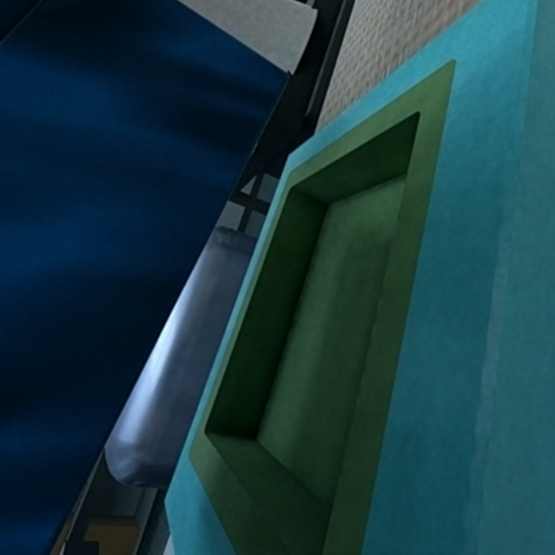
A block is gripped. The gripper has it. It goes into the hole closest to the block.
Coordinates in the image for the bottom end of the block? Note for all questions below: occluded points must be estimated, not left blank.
[142, 316]
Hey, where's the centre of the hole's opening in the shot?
[293, 299]
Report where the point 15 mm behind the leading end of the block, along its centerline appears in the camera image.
[39, 282]
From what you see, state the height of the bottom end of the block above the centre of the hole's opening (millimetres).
27.6 mm
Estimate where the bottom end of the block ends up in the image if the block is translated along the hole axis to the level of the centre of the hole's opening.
[294, 354]
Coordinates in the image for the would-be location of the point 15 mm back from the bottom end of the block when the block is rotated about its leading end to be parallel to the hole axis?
[35, 290]
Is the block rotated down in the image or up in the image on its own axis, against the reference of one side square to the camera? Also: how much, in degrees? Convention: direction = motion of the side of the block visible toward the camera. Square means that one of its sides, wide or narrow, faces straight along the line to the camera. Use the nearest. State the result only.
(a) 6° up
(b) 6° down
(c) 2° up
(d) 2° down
d
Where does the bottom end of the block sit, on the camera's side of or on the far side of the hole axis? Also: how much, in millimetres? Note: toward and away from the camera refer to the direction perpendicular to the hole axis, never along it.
camera's side, 9.7 mm
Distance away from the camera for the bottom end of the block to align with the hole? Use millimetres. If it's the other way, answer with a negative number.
9.7
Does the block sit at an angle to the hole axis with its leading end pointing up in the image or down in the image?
down
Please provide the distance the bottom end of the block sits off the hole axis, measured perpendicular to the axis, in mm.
14.0 mm
